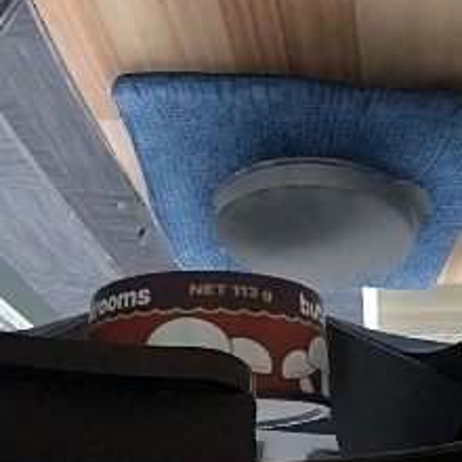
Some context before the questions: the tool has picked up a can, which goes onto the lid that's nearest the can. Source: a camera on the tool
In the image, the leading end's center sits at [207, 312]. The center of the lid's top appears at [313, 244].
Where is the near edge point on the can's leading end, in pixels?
[205, 270]

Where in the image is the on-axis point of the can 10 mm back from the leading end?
[206, 346]

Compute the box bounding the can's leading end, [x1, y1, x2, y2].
[91, 270, 323, 342]

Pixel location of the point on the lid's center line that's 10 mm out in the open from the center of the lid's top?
[310, 272]

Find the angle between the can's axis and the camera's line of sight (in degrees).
72 degrees

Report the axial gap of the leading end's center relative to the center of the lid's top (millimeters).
28 mm

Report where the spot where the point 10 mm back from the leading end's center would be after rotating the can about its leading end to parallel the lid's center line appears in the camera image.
[200, 345]

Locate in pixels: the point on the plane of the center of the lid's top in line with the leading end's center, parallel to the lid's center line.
[224, 230]

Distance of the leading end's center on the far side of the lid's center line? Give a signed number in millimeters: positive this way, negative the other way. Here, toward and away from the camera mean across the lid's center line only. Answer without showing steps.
0

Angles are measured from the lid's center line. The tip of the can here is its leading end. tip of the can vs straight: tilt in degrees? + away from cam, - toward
-3°

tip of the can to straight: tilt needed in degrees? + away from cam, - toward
+3°

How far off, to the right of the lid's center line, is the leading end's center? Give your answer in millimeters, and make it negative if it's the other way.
-27

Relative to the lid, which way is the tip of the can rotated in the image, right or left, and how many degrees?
Left, 10 degrees

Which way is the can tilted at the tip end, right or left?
Left
